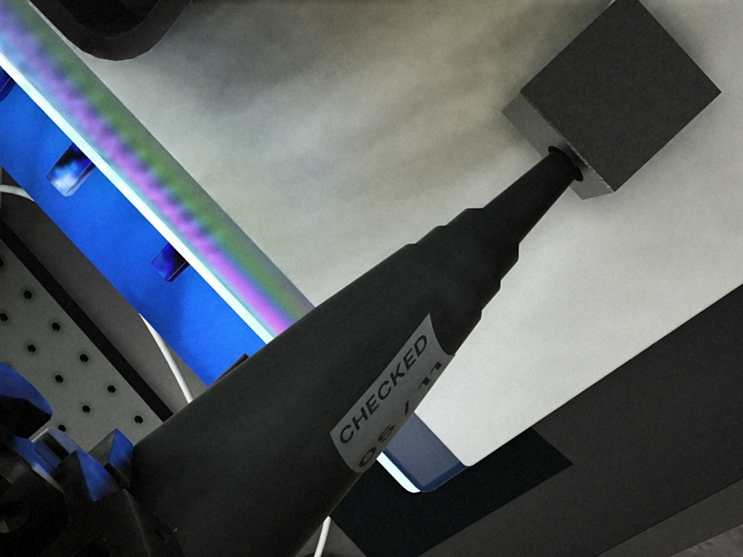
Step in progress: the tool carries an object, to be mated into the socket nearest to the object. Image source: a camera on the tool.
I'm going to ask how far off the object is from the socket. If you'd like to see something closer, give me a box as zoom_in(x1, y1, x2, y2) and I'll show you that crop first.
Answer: zoom_in(460, 100, 620, 260)
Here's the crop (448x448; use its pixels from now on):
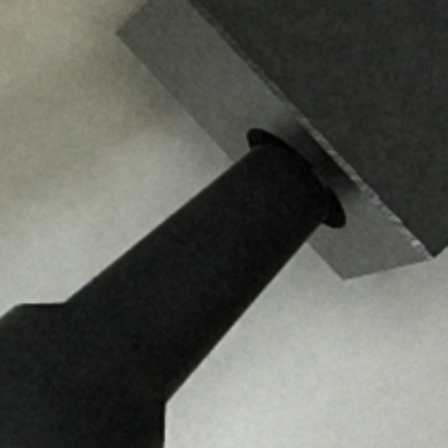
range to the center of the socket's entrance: 20.3 cm

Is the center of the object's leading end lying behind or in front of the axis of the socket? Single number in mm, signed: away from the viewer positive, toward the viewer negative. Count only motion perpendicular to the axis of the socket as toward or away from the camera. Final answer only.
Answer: -1.9
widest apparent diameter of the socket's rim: 135 px
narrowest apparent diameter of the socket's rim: 40 px
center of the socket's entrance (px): (295, 178)
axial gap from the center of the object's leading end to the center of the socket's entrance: 1.4 mm
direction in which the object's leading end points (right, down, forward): [0.72, -0.67, 0.19]
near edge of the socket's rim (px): (311, 164)
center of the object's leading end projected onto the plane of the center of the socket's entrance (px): (299, 174)
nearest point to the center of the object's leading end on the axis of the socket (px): (285, 188)

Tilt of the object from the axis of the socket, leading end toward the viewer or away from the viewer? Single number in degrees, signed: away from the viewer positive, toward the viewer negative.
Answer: 12

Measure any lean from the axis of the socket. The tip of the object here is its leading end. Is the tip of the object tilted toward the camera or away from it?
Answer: away
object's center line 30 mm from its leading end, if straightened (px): (67, 391)
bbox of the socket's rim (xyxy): [247, 128, 346, 228]
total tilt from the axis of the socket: 12°
